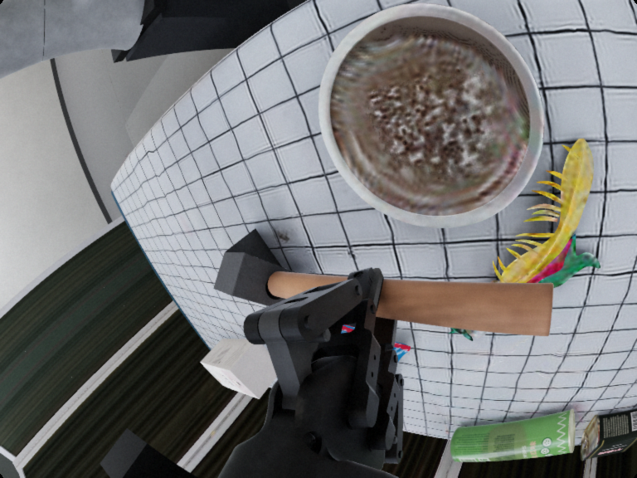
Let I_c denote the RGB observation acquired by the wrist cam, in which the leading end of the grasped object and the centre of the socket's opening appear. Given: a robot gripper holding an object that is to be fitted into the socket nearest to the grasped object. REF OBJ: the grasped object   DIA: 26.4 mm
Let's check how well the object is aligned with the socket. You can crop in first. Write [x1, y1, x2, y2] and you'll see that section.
[230, 240, 330, 340]
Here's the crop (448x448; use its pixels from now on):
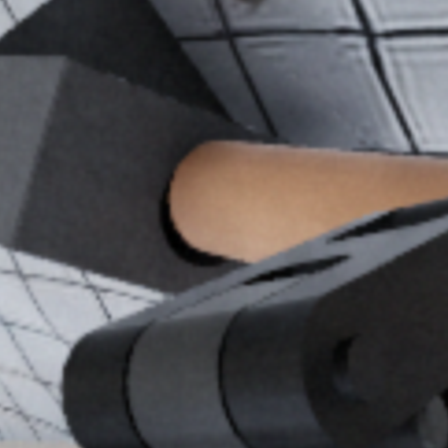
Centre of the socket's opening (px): x=210, y=209
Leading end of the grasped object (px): x=216, y=196
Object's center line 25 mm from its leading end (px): x=278, y=206
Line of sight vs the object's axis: 32 degrees
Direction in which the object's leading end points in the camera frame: [-0.65, 0.05, 0.76]
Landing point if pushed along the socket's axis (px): x=214, y=196
